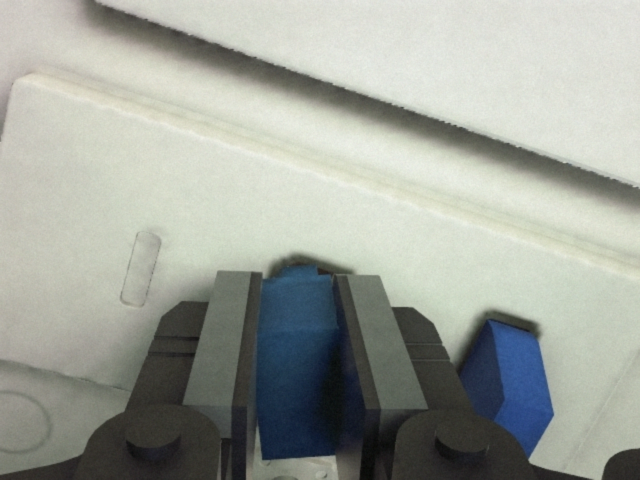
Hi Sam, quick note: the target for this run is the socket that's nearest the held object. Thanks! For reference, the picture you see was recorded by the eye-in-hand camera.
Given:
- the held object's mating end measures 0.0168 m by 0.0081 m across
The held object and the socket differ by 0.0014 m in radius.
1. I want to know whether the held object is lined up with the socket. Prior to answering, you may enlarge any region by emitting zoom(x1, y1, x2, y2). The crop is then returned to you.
zoom(150, 190, 410, 450)
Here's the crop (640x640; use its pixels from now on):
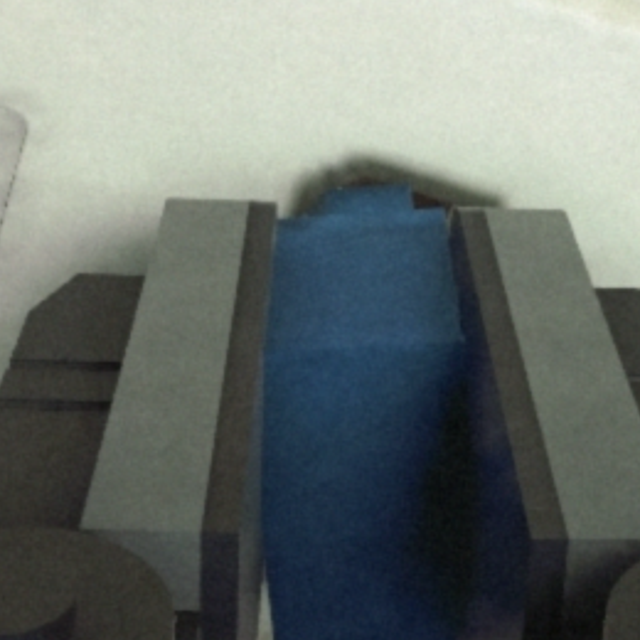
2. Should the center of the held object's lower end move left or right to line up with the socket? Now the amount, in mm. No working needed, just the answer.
0 mm
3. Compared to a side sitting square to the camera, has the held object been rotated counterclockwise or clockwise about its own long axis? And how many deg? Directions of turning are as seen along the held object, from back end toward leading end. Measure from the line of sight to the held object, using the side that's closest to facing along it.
2° counterclockwise
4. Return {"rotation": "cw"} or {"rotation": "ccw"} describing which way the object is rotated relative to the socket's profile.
{"rotation": "ccw"}
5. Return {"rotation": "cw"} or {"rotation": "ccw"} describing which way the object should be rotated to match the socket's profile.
{"rotation": "cw"}
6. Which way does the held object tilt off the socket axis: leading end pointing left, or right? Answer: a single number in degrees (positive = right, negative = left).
0
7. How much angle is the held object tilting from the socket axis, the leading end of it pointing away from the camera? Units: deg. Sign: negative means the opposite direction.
+1
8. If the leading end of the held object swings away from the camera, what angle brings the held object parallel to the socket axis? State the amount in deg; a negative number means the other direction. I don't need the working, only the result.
-1
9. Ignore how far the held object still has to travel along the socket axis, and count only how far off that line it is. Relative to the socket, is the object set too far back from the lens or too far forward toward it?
Too far forward toward the lens, 2 mm.
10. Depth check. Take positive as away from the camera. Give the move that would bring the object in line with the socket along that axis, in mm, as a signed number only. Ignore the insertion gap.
+2
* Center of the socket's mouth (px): (364,311)
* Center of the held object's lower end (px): (361,294)
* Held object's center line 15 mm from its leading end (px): (364,404)
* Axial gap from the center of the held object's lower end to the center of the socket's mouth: 1 mm
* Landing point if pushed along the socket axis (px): (361,289)
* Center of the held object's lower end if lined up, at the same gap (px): (364,316)
